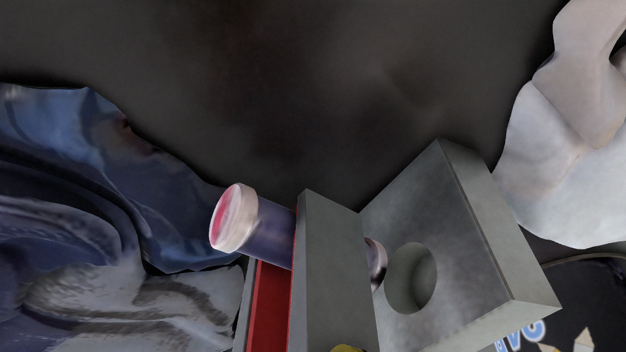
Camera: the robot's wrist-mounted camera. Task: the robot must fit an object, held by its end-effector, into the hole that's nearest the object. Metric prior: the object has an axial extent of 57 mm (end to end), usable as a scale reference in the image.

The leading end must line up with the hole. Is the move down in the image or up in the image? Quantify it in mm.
0.3 mm down
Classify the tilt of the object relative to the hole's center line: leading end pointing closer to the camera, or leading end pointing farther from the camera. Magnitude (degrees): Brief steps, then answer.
If it were straight, the object would be seen about 52° from end-on
It's seen about 50° from end-on
Its back end leans 52 - 50 = 2° closer to the camera, so its leading end points farther from the camera
Answer: 2° farther
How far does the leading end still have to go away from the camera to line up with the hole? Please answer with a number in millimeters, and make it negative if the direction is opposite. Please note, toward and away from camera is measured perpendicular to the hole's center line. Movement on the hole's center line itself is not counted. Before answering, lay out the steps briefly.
Leading end at (366, 269), hole at (408, 277)
Gap along the axis ≈ 12.6 mm
Pushed straight in, it lands at (393, 274)
Its miss has a component of 15.7 px farther from the camera
Scale that way ≈ 1.87 px/mm
Offset = 15.7 / 1.87 = 8.4 mm
Answer: -8.4
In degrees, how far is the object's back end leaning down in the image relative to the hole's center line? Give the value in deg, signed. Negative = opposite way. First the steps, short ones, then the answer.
Leading end at (366, 269)
50 mm back along its center line: (245, 234)
If it were straight, that would be at (240, 247)
The difference has a component of 13.9 px up in the image
At about 3.29 px/mm, that's 13.9 / 3.29 = 4.2 mm
Its back end leans asin(4.2 / 50) = 5° that way, so its leading end points down in the image
Answer: -5
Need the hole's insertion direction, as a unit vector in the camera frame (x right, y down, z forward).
[0.84, 0.24, 0.48]
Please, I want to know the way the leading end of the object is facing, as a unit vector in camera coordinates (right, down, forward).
[0.81, 0.32, 0.49]
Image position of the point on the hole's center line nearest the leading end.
(381, 273)
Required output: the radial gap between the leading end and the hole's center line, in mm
8.4
